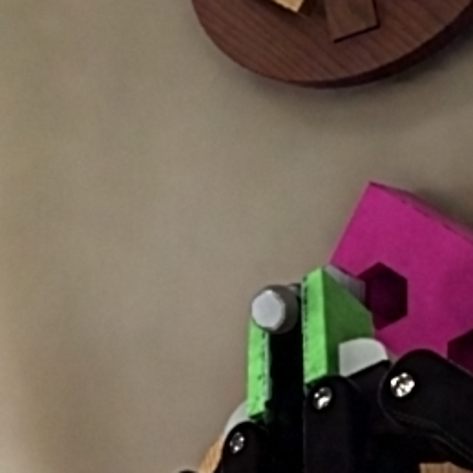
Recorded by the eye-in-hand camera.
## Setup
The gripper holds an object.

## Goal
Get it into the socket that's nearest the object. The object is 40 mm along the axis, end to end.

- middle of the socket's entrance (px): (379, 296)
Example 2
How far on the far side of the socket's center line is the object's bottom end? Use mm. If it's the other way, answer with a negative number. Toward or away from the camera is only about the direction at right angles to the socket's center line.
0.0
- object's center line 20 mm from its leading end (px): (305, 305)
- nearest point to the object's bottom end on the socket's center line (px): (337, 301)
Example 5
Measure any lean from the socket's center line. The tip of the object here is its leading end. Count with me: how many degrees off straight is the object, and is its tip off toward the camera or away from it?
4 degrees, away from the camera.
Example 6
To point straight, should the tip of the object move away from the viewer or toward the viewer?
toward
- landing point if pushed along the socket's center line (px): (379, 295)
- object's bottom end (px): (337, 301)
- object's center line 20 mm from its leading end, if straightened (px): (301, 305)
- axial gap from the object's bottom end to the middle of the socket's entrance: 29.7 mm
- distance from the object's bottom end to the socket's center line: 0.2 mm
